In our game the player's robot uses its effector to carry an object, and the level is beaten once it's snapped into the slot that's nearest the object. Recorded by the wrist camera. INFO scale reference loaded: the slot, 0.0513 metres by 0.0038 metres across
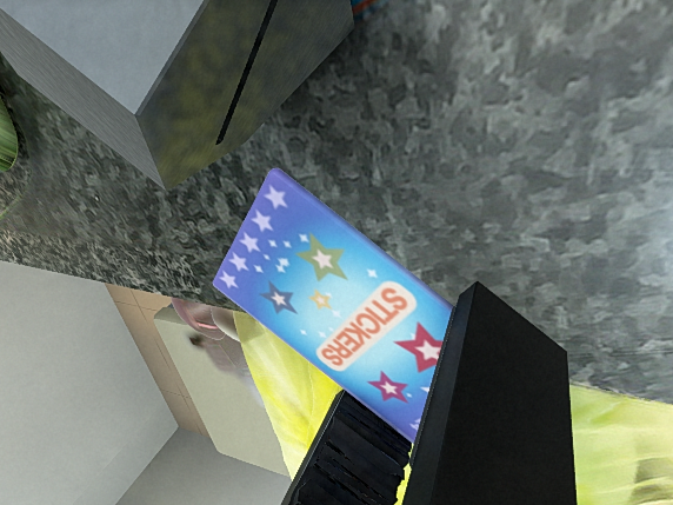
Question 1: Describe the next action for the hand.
Move the object 35.0 mm up in the image. Then push it straight in.
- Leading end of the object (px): [238, 231]
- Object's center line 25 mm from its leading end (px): [309, 287]
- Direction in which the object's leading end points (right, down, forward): [-0.78, -0.62, -0.06]
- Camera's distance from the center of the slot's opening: 13.3 cm
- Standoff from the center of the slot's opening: 23.8 mm
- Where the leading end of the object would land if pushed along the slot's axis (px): [168, 176]
